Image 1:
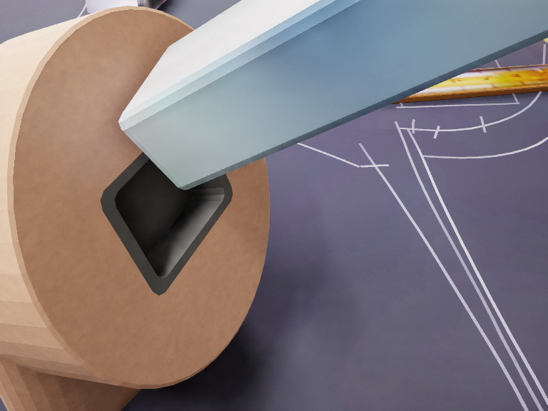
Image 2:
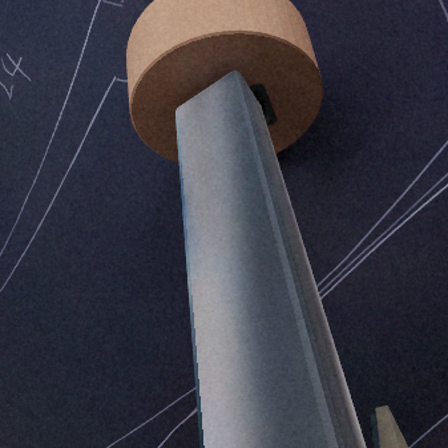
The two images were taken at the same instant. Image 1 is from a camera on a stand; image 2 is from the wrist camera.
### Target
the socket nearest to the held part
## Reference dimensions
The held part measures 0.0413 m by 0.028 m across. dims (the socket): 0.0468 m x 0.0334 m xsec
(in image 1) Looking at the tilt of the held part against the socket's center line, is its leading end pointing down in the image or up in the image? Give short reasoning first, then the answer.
Leading end at [172, 118]
50 mm back along its center line: [310, 45]
If it were straight, that would be at [324, 95]
The difference has a component of 50.8 px up in the image
At about 4.07 px/mm, that's 50.8 / 4.07 = 12.5 mm
Its tail end leans asin(12.5 / 50) = 14° that way, so its leading end points down in the image
So: Down
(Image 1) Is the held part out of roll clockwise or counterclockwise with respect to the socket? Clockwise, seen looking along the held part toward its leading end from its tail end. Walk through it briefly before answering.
Across its leading end, its midline runs from [141, 84] to [200, 150]
Matched to the socket, that would run from [144, 80] to [198, 154]
So it's rolled about 8° counterclockwise
So: Counterclockwise
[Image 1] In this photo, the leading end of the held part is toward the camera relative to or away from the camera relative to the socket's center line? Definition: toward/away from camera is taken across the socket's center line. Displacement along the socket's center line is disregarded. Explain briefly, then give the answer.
Image 1: leading end at [172, 118], socket at [176, 196]
Image 2: leading end at [218, 106], socket at [230, 118]
Let g be the gap along the axis, d the offset away from image 1's camera, and s the offset downward in image 1
s ≈ -24.3 mm
In image 1 it looks 0.2 mm out along the axis: 0.76 g + 0.64 d + 0.05 s = 0.2
In image 2 it looks -5.2 mm across the axis (right is positive): 0.97 d - 0.25 s = -5.2
Solving: g = 11.7 mm, d = -11.6 mm
So: Toward
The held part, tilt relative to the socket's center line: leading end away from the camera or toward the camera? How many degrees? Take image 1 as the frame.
2° away
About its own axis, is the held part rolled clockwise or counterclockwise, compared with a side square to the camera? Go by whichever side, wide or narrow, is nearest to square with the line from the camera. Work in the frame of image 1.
Counterclockwise
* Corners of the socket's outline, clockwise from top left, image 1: [190, 117], [226, 195], [161, 283], [110, 198]
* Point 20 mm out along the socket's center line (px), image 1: [226, 193]
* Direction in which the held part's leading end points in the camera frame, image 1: [-0.79, 0.28, 0.55]
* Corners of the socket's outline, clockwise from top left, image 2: [185, 115], [256, 88], [270, 121], [208, 143]
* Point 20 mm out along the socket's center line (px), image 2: [234, 145]
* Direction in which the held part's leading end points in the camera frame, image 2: [-0.18, -0.83, 0.53]
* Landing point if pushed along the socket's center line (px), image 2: [215, 90]
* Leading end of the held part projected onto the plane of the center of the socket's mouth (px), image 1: [142, 123]
